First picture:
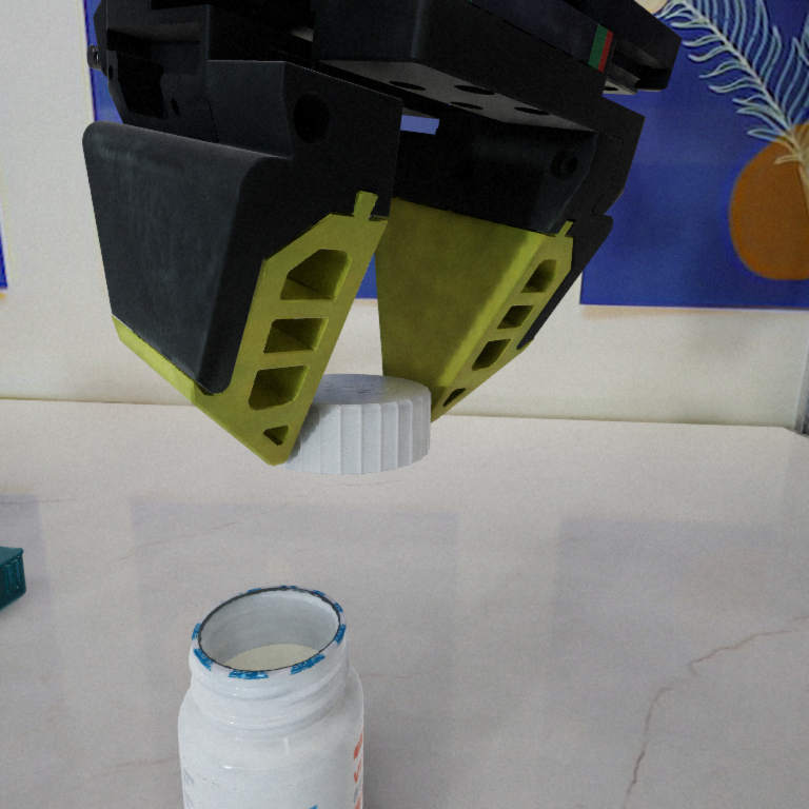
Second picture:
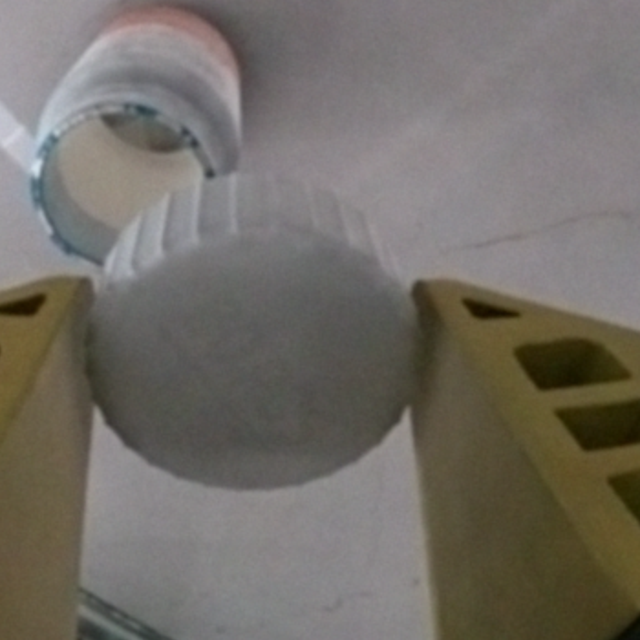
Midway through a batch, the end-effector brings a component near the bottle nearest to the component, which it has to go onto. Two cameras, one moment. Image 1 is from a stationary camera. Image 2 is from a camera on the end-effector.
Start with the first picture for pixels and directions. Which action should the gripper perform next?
Move the component 18.6 mm left and 13.6 mm towards the camera. Then slide it straight on.
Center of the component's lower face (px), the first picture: (345, 446)
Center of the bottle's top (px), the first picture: (271, 624)
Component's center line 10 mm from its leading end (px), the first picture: (345, 407)
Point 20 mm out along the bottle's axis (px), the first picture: (268, 546)
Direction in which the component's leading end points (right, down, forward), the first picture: [-0.02, 0.98, 0.22]
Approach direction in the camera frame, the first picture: [-0.02, 0.97, 0.23]
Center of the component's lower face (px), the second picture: (251, 311)
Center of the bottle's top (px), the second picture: (123, 195)
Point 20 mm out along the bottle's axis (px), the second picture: (106, 246)
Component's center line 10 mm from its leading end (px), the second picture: (253, 354)
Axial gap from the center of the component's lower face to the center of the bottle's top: 38.8 mm
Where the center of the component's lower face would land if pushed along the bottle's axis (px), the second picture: (247, 194)
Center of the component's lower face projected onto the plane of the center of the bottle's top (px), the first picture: (346, 587)
